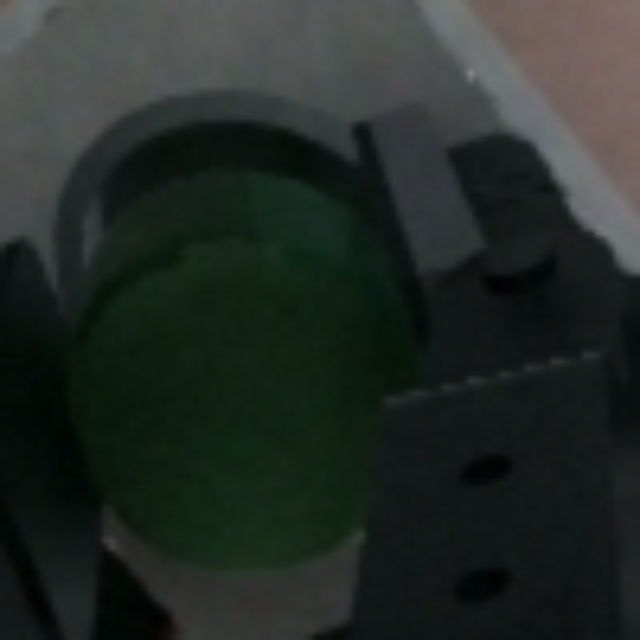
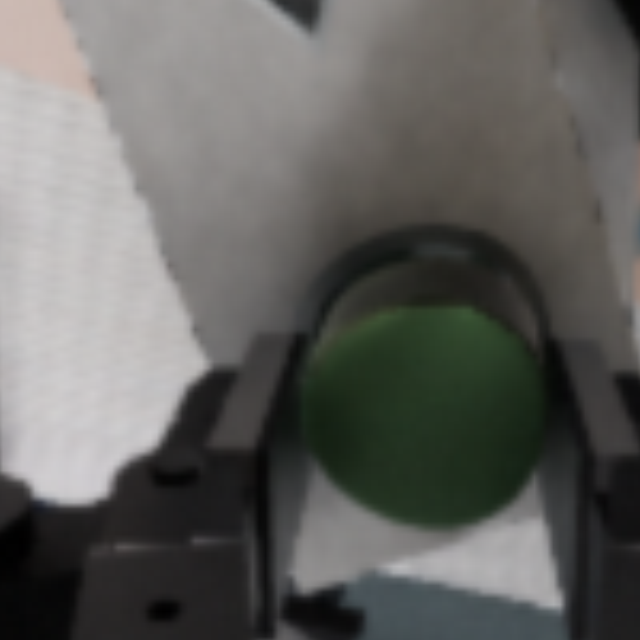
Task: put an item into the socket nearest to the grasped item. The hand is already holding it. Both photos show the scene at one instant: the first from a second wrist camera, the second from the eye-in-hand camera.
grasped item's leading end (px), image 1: [238, 322]
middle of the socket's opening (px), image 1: [240, 270]
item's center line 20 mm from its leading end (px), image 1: [244, 423]
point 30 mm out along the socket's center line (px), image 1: [218, 431]
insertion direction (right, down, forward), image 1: [0.13, -0.23, 0.96]
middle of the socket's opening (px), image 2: [423, 350]
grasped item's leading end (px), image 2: [431, 358]
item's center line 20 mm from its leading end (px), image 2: [430, 425]
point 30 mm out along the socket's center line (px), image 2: [445, 447]
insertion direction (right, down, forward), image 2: [-0.08, -0.25, 0.97]
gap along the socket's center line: 7.2 mm
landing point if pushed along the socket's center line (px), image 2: [427, 338]
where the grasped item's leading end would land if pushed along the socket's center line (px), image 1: [242, 287]

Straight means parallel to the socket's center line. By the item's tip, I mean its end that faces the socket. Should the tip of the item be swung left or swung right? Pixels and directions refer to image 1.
It should be swung right.

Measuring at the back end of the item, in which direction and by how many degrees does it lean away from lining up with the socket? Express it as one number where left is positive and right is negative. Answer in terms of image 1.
-4°

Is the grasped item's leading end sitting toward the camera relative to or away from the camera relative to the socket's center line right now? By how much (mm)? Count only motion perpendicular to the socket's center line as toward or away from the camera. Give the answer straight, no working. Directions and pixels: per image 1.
away, 1.7 mm

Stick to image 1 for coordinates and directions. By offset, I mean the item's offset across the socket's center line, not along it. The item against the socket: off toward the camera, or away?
away

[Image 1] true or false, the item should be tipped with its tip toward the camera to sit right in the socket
true

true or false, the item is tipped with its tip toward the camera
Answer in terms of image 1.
false

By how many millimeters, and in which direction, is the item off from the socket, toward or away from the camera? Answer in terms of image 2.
1.6 mm toward the camera

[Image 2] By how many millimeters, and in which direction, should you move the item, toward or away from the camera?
1.6 mm away from the camera

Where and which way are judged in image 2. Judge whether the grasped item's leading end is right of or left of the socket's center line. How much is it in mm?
right, 0.8 mm
